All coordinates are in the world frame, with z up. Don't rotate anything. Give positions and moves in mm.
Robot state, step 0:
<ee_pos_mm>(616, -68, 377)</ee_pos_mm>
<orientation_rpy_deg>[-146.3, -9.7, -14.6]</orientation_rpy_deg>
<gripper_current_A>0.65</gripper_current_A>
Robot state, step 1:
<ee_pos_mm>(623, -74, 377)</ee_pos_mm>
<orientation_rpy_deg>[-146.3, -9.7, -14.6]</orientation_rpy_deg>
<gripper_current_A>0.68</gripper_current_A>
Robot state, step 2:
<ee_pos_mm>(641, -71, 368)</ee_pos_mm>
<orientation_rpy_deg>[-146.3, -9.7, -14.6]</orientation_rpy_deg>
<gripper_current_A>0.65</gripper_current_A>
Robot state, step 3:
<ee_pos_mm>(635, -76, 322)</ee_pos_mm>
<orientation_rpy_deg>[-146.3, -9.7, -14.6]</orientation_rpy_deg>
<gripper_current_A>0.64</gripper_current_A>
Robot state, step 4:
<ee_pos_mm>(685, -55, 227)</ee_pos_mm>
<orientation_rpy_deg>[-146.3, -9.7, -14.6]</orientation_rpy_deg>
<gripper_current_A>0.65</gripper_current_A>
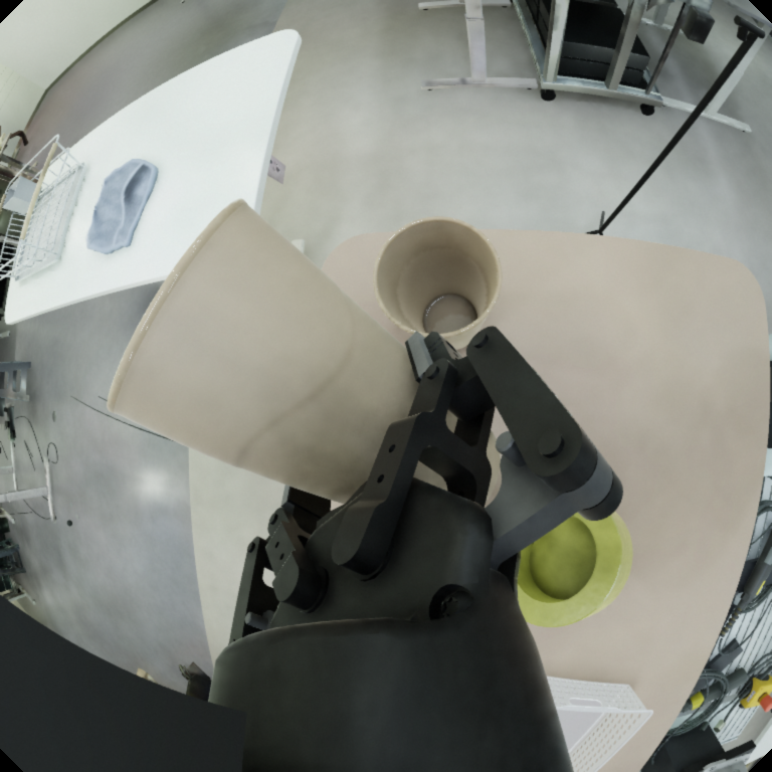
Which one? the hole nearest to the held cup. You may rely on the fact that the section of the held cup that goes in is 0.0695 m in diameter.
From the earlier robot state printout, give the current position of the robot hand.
(685, -55, 227)
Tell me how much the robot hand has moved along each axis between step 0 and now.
(69, 13, -150)
